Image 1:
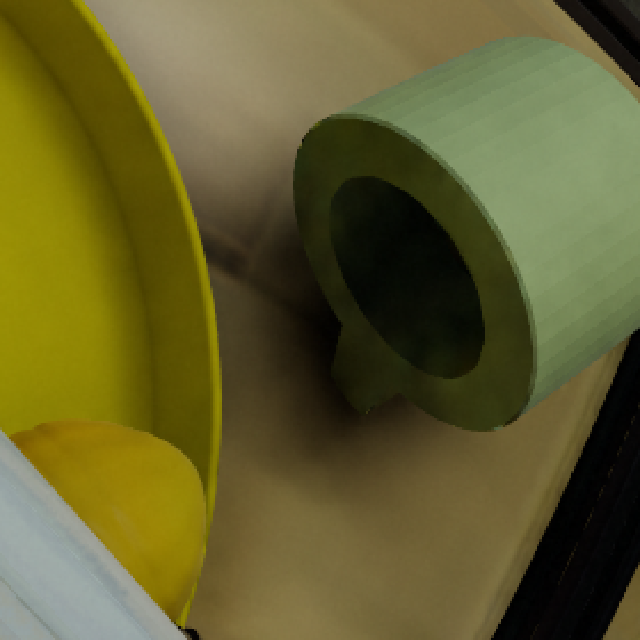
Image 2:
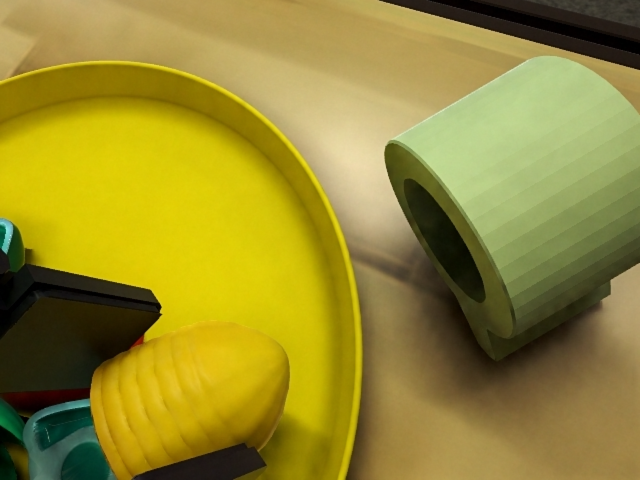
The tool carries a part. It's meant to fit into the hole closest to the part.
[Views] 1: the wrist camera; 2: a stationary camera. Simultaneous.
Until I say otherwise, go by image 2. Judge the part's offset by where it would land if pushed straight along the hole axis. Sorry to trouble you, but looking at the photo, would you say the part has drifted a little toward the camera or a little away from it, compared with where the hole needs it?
toward
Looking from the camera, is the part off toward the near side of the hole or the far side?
Near side
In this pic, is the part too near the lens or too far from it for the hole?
Too near
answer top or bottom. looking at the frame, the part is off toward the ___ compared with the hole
bottom
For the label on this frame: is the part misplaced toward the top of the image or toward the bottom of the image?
Bottom
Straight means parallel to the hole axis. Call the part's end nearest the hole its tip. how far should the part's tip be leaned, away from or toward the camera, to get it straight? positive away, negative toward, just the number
-2.9°
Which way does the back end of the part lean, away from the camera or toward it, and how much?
Toward the camera, 2.9 degrees.
